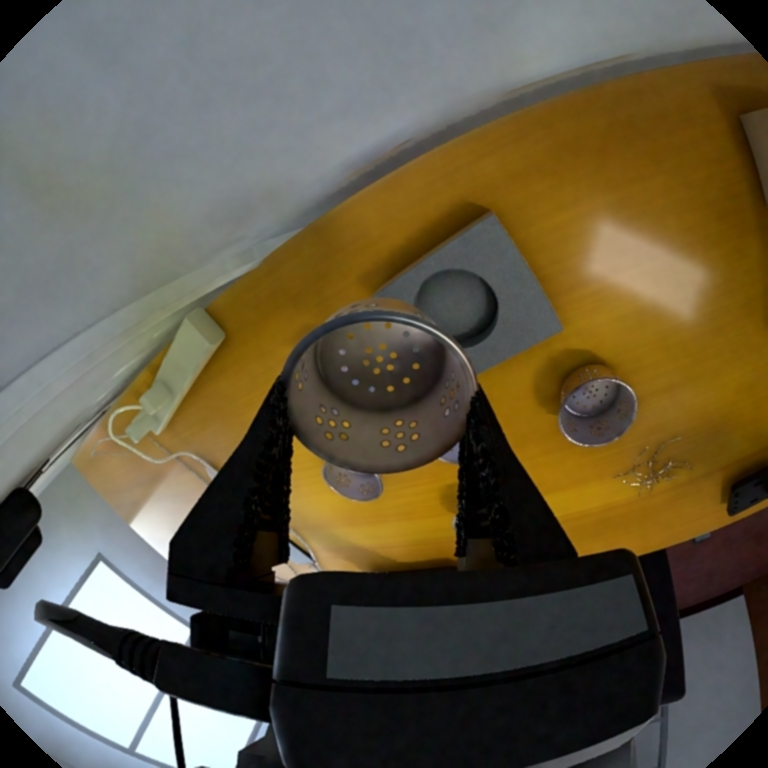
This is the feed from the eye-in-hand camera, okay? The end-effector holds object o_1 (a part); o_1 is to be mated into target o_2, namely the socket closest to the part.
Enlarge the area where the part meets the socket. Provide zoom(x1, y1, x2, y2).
zoom(260, 130, 590, 460)
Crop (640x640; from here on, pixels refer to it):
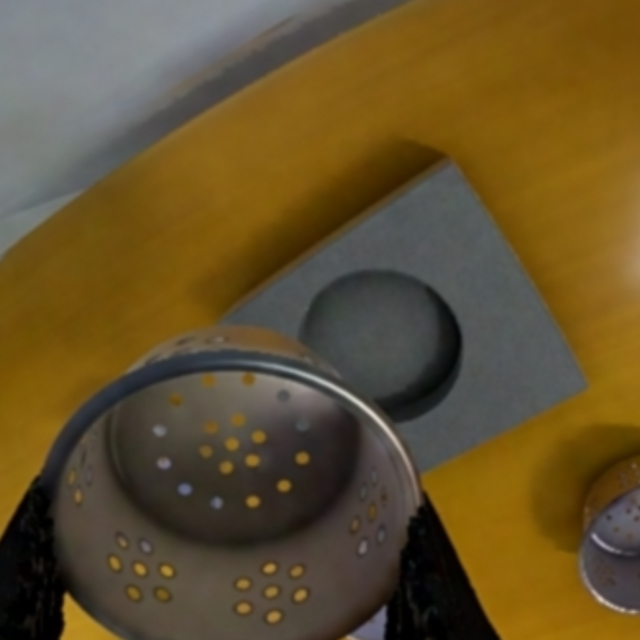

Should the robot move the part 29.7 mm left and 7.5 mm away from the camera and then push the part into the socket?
Not yet. That move goes the wrong way. Swing the part's tail end 15° left and 5° away from the camera, pivoting on its leading end. Move the part 29.7 mm right and 7.5 mm away from the camera. Then guide it straight in.
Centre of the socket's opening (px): (379, 350)
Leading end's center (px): (232, 443)
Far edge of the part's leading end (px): (202, 540)
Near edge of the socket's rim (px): (410, 275)
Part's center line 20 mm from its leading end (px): (230, 491)
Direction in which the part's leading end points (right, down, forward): [0.00, -0.56, 0.83]
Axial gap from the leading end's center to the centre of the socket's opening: 108.6 mm
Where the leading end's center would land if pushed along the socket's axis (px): (312, 303)
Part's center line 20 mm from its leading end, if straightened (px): (205, 489)
